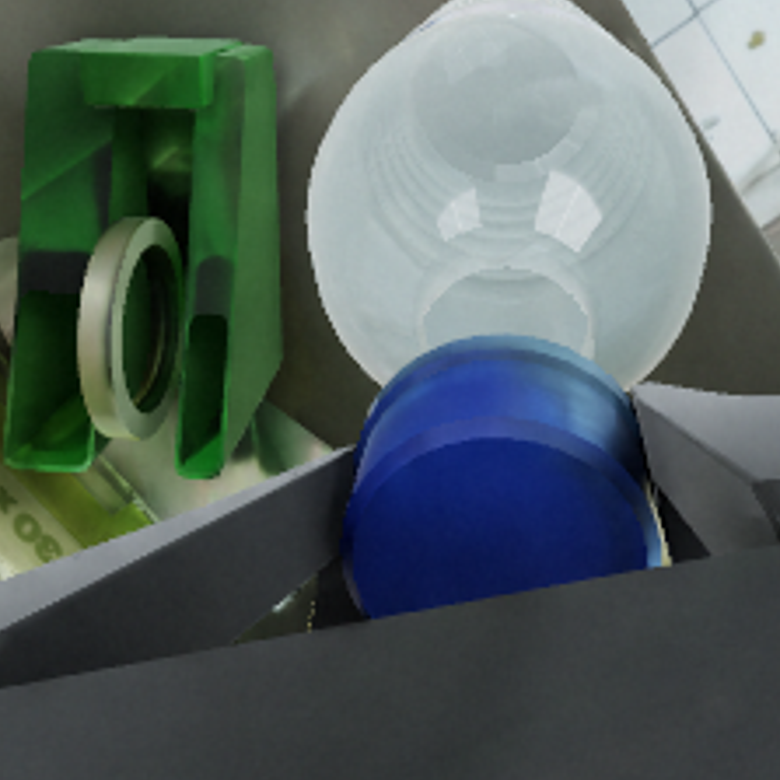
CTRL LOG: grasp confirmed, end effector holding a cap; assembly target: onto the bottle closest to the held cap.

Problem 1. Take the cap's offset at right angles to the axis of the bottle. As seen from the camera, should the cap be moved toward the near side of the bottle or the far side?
near
